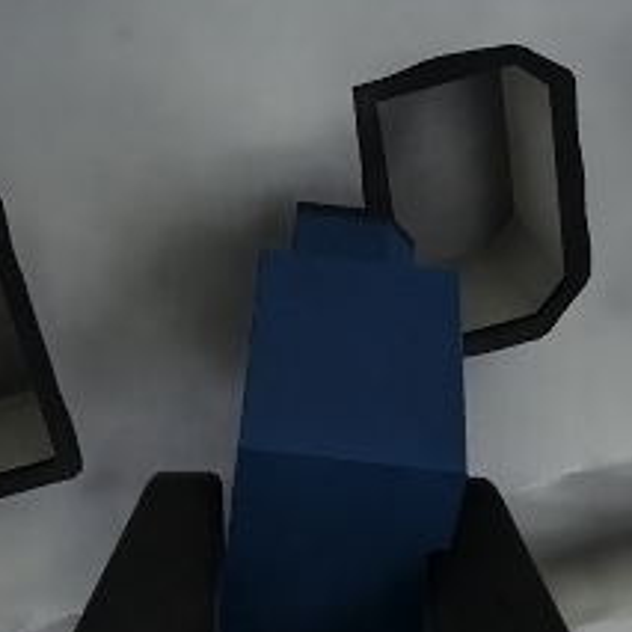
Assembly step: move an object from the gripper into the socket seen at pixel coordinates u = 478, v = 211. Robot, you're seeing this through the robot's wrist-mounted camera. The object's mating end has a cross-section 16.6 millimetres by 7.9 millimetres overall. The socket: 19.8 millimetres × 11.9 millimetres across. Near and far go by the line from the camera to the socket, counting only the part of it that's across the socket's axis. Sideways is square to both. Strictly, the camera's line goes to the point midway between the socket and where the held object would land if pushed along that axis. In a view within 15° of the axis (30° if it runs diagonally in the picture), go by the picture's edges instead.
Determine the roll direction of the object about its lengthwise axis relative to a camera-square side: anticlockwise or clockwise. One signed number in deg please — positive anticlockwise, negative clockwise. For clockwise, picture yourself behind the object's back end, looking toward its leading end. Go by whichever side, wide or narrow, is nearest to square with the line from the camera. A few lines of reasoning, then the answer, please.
Across its leading end, its midline runs from x=283, y=303 to x=399, y=316
Square to the camera, that would run from x=283, y=307 to x=400, y=312
So it's rolled about 5° clockwise
=> -5
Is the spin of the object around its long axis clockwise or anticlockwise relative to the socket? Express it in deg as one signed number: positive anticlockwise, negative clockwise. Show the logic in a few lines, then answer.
Across its leading end, its midline runs from x=283, y=303 to x=399, y=316
Matched to the socket, that would run from x=284, y=316 to x=400, y=304
So it's rolled about 16° clockwise
=> -16
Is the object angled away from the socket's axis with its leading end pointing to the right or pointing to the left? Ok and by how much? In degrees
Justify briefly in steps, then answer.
Leading end at x=341, y=310
20 mm back along its center line: x=331, y=515
If it were straight, that would be at x=428, y=474
The difference has a component of 104.1 px to the left
At about 17.05 px/mm, that's 104.1 / 17.05 = 6.1 mm
Its back end leans asin(6.1 / 20) = 18° that way, so its leading end points to the right
=> Right, 18°
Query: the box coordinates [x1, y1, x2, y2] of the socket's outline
[375, 53, 571, 353]
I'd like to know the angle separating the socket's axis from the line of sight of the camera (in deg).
32°
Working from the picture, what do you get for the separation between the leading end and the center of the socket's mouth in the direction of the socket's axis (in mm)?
3.1 mm
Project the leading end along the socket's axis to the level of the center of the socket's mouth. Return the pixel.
x=330, y=288
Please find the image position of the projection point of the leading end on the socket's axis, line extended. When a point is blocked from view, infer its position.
x=493, y=231
